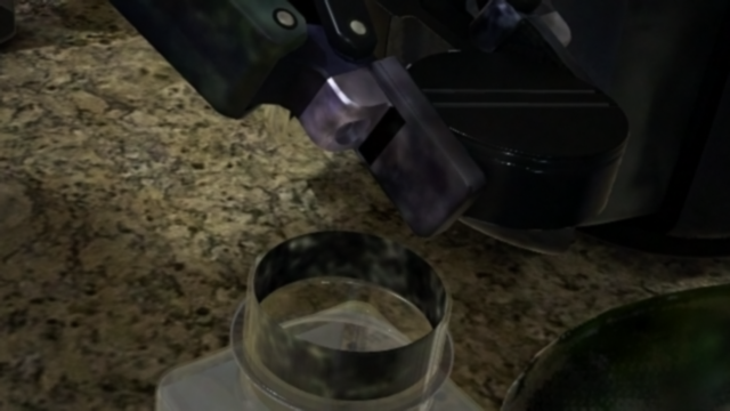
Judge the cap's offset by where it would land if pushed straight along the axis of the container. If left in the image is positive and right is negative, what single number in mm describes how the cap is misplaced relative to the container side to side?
-30.4 mm
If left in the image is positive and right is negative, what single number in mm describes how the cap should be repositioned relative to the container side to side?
+30.4 mm
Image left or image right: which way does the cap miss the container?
Image right
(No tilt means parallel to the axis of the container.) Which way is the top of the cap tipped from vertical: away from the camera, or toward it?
away
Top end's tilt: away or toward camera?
away
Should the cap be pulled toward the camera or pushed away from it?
pulled
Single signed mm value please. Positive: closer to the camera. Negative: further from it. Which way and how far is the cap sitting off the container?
-21.6
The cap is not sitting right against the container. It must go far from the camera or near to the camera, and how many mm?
Near to the camera, by 21.6 mm.
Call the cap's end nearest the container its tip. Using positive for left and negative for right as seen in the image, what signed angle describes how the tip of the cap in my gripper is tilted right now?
2.3°
